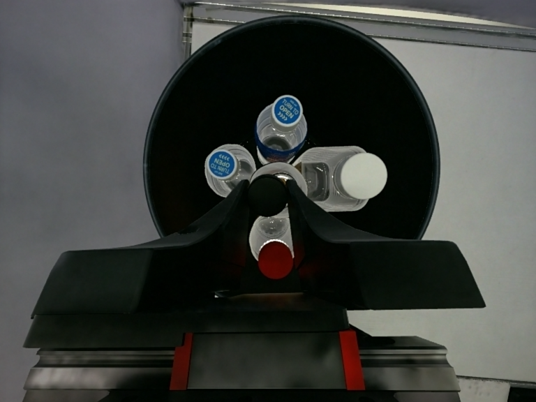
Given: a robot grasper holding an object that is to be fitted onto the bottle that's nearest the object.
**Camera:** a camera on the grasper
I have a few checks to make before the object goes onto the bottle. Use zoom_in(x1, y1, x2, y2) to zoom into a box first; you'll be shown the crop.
zoom_in(220, 150, 320, 250)
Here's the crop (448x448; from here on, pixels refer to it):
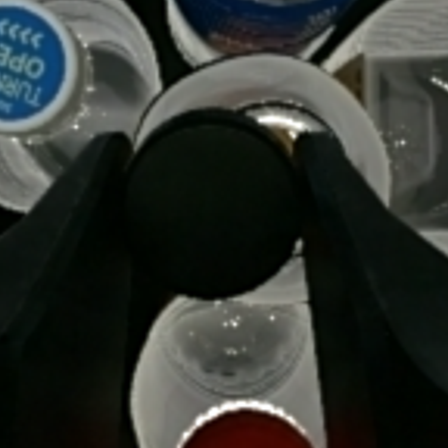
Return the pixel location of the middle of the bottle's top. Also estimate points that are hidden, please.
[274, 183]
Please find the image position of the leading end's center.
[212, 196]
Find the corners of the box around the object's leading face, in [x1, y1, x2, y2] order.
[123, 106, 301, 281]
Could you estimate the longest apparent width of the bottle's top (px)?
140 px
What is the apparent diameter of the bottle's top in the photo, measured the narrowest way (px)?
136 px
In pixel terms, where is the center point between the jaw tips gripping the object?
[209, 123]
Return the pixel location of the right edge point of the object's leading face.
[301, 197]
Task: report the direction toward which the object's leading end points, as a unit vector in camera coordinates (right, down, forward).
[0.02, -0.26, 0.96]
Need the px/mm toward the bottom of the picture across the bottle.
5.6
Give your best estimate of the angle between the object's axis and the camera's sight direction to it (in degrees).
13°
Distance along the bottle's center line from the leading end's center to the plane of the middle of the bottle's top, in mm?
Unclear when looking along the axis: roughly 5 to 21 mm. A look from the side would help.
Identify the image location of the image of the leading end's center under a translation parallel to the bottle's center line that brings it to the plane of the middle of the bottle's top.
[212, 194]
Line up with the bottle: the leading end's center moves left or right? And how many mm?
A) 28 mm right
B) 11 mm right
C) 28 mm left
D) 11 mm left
B
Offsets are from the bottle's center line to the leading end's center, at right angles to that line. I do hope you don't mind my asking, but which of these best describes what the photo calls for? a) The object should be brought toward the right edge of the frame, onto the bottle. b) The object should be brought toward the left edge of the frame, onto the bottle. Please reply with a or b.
a
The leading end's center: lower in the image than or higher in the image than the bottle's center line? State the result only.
lower
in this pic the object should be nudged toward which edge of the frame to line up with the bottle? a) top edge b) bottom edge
a
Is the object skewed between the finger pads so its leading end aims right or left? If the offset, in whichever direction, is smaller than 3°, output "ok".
ok
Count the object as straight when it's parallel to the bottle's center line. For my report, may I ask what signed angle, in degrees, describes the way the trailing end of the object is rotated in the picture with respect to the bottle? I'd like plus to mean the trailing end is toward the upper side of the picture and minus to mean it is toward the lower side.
-11°
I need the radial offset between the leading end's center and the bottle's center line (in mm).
11 mm
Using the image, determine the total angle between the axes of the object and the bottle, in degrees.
11°
